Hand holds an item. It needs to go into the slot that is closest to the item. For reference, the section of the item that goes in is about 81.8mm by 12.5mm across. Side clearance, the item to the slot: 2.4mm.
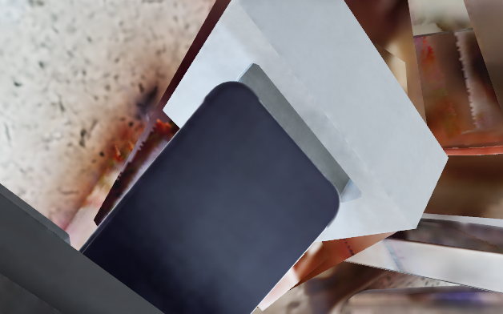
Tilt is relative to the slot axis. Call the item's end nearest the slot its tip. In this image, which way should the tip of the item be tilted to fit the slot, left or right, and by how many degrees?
Left, 6 degrees
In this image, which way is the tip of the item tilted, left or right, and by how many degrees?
Right, 6 degrees
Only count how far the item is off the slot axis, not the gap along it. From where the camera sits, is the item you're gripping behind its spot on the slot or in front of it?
In front
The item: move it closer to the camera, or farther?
Farther
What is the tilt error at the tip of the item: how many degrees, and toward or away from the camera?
20° toward the camera
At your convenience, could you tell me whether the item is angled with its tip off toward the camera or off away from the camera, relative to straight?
Toward
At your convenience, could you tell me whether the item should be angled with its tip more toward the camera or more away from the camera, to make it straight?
Away
